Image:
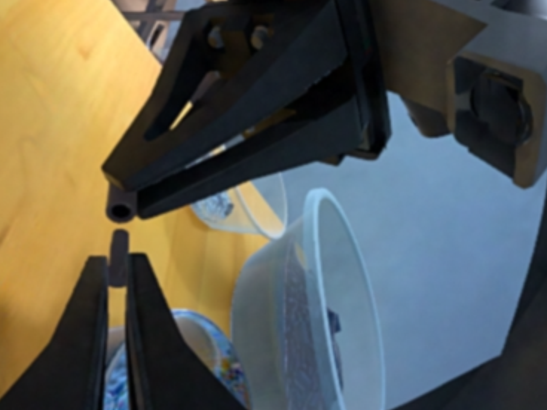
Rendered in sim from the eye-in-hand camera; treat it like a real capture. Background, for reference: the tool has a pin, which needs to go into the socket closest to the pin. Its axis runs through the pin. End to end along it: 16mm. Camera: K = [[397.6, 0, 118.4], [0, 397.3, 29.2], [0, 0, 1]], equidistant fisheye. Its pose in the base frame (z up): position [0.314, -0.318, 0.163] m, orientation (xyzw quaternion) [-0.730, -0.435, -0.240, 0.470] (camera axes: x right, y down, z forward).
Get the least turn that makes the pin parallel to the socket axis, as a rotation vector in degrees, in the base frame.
[-6, -3, -7]
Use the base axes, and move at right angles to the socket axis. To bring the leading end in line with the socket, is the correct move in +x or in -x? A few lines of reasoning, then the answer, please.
Move right ≈ -0.5 mm, along [0.57, 0.36, 0.74]
Move away from the camera ≈ -4.3 mm, along [0.79, 0.03, -0.62]
x: -0.5 × 0.57 + -4.3 × 0.79 = -3.7 mm
So: -x
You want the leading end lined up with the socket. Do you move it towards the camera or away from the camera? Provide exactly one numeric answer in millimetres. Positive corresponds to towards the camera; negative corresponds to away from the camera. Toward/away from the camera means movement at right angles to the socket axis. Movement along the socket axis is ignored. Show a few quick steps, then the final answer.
Leading end at [120, 233], socket at [120, 212]
Gap along the axis ≈ 3.8 mm
Pushed straight in, it lands at [121, 224]
Its miss has a component of 11.2 px away from the camera
Scale that way ≈ 2.58 px/mm
Offset = 11.2 / 2.58 = 4.3 mm
So: 4.3
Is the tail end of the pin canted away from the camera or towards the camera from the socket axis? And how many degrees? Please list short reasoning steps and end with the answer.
Leading end at [120, 233]
10 mm back along its center line: [118, 263]
If it were straight, that would be at [118, 259]
The difference has a component of 4.1 px away from the camera
At about 2.48 px/mm, that's 4.1 / 2.48 = 1.7 mm
Its tail end leans asin(1.7 / 10) = 10° that way, so its leading end points towards the camera
So: Away, 10°
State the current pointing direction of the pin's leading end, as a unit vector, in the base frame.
[-0.37, 0.92, -0.16]
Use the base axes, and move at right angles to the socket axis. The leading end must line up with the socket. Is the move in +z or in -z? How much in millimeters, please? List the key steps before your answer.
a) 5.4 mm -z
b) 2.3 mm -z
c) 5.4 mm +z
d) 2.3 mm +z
Move right ≈ -0.5 mm, along [0.57, 0.36, 0.74]
Move away from the camera ≈ -4.3 mm, along [0.79, 0.03, -0.62]
z: -0.5 × 0.74 + -4.3 × -0.62 = 2.3 mm
So: d
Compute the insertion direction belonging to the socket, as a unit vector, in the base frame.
[-0.25, 0.93, -0.26]
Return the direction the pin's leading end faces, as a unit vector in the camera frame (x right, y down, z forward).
[0.07, -0.41, 0.91]
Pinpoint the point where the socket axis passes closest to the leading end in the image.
[119, 221]
